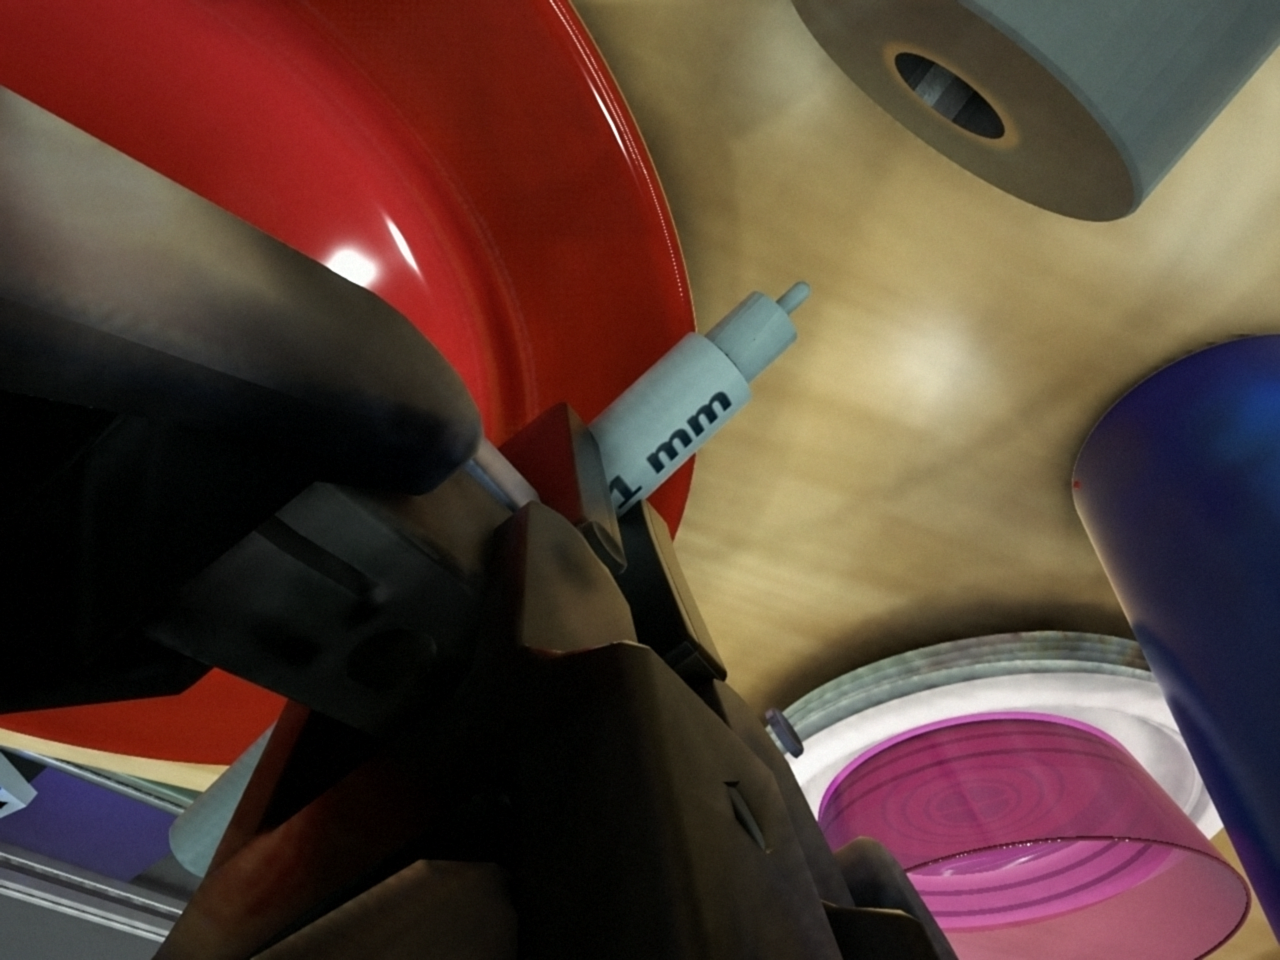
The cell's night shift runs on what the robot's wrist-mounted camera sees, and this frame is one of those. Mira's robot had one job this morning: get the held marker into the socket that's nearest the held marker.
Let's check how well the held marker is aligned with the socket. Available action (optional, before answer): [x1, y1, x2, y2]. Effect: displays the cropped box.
[430, 0, 1070, 640]
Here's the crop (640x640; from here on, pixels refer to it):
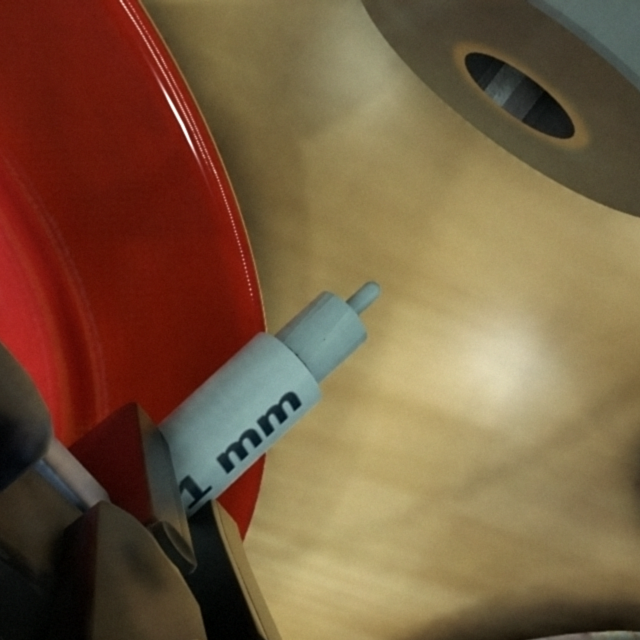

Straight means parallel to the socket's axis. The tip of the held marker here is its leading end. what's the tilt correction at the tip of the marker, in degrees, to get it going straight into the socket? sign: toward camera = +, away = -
+23°

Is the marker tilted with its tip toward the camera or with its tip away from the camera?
It's tilted 23° with its tip away from the camera.

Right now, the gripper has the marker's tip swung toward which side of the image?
Right

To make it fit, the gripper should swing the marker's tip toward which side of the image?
Left

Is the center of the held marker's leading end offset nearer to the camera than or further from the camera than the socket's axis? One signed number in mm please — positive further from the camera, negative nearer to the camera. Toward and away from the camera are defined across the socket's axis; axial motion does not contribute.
5.8
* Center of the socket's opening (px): [518, 96]
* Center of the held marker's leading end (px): [377, 284]
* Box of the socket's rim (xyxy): [464, 52, 574, 139]
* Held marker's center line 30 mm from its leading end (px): [214, 435]
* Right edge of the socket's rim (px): [572, 136]
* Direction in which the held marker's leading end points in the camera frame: [0.73, -0.68, 0.11]
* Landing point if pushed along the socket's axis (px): [511, 109]
